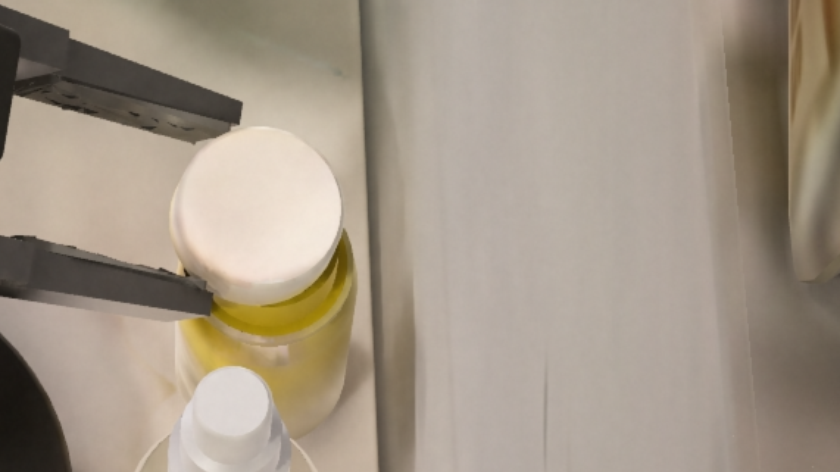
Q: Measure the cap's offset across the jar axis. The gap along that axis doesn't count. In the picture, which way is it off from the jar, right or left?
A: left

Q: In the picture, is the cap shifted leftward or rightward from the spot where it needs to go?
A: It's shifted leftward.

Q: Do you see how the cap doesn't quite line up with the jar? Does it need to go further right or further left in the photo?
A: It needs to go further right.

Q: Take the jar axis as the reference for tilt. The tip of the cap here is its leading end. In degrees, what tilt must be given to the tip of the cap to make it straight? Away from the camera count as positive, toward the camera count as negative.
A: -7°

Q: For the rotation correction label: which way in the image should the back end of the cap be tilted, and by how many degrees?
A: Left, 6°

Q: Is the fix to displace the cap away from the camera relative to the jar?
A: No
